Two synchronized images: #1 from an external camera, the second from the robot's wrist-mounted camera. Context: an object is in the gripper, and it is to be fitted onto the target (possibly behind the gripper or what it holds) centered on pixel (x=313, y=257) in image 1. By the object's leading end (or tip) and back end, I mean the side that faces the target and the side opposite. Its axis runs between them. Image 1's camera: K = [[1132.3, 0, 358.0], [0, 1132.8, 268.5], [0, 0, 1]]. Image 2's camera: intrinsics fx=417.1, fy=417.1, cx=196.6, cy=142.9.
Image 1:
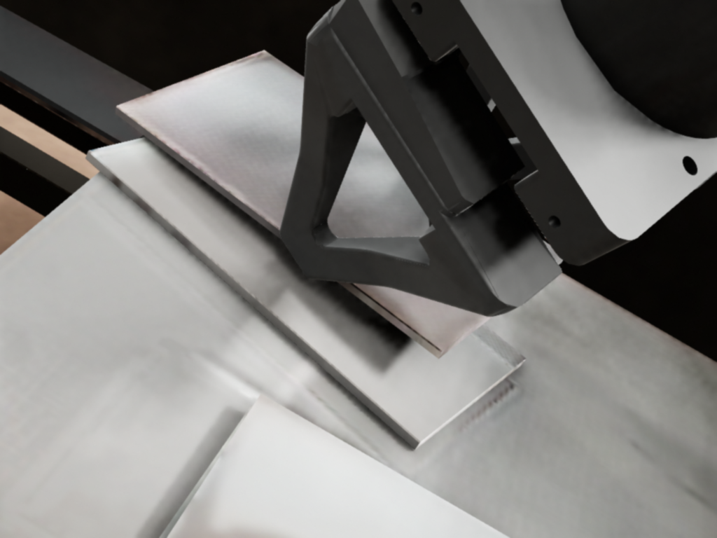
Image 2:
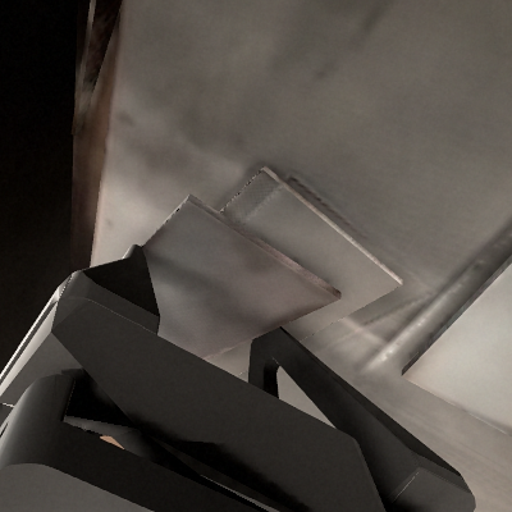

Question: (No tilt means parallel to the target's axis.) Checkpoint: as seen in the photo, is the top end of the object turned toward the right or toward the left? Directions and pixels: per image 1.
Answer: left
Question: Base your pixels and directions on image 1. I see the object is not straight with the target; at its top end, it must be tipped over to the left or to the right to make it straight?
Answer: It must be tipped to the right.
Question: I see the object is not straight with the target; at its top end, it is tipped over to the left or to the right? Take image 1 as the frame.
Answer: It is tipped to the left.
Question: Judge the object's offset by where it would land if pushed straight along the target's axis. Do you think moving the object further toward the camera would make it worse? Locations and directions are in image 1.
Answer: No
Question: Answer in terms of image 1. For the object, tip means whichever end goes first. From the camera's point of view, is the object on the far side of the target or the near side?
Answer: The far side
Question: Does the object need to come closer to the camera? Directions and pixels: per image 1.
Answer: Yes.
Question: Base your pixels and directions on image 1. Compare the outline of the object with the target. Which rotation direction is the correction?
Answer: Counterclockwise
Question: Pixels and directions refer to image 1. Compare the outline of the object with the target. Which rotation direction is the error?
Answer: Clockwise
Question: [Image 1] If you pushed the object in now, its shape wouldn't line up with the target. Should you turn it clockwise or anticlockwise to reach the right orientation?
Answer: Turn it anticlockwise.
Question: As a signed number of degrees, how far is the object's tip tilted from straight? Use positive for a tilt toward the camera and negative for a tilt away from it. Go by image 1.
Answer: -9°
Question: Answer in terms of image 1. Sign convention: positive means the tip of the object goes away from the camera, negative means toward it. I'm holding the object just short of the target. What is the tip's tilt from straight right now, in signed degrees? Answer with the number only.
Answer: 9
